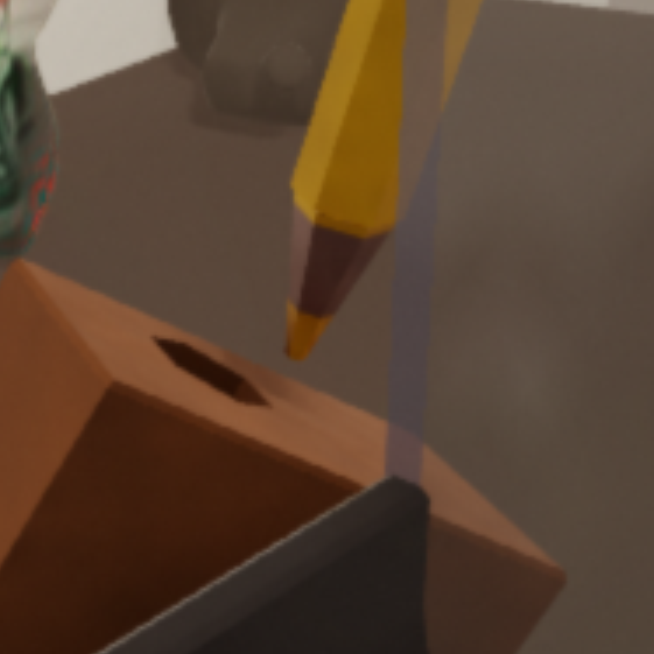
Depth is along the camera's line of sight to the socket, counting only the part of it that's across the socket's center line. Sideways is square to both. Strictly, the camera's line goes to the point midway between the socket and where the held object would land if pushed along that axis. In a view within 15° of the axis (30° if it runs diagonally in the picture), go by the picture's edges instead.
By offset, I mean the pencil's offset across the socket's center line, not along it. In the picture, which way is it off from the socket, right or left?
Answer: right

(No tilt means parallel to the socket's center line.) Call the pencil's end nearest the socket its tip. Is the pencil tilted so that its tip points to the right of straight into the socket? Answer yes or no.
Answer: yes

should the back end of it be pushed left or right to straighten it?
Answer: right

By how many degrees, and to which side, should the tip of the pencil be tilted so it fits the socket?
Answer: 12° to the left

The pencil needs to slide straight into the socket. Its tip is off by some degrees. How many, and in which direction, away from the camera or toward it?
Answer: 18 degrees, away from the camera.

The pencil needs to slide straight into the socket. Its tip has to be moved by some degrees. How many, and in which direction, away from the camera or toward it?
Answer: 18 degrees, toward the camera.

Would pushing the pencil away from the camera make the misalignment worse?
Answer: Yes

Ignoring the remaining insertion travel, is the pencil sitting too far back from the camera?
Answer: Yes.
